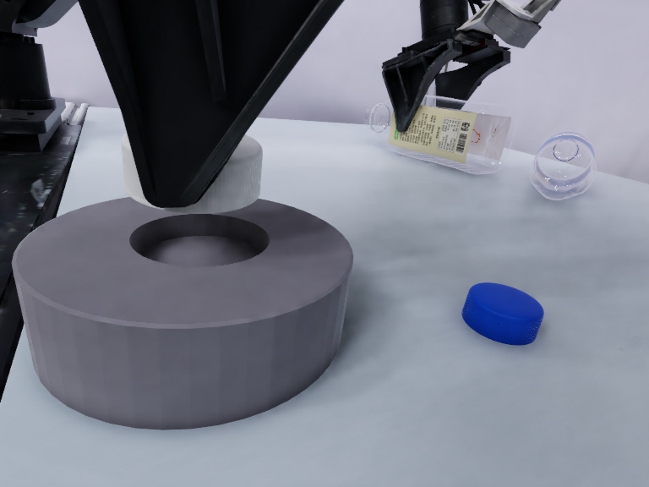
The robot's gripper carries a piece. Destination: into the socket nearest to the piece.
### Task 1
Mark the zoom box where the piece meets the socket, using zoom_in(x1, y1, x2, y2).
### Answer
zoom_in(30, 70, 310, 350)
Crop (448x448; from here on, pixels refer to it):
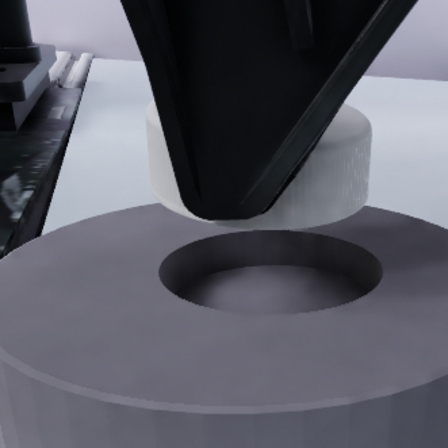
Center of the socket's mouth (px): x=276, y=266
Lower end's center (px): x=264, y=186
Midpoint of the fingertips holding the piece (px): x=298, y=162
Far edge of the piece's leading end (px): x=265, y=152
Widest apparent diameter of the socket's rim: 223 px
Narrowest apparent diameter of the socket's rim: 85 px
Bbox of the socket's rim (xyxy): [159, 230, 382, 314]
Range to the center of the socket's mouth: 14.6 cm
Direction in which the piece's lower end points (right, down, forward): [-0.15, 0.87, 0.47]
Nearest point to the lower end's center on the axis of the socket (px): x=275, y=187
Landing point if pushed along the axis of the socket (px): x=265, y=265
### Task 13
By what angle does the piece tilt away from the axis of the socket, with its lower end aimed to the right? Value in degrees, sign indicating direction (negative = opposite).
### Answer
-1
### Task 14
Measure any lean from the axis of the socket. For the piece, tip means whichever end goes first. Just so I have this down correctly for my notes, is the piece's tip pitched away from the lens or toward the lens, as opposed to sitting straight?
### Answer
Away
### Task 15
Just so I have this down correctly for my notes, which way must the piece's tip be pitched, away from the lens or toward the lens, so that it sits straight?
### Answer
Toward
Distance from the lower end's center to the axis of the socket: 2.2 mm
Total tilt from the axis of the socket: 6°
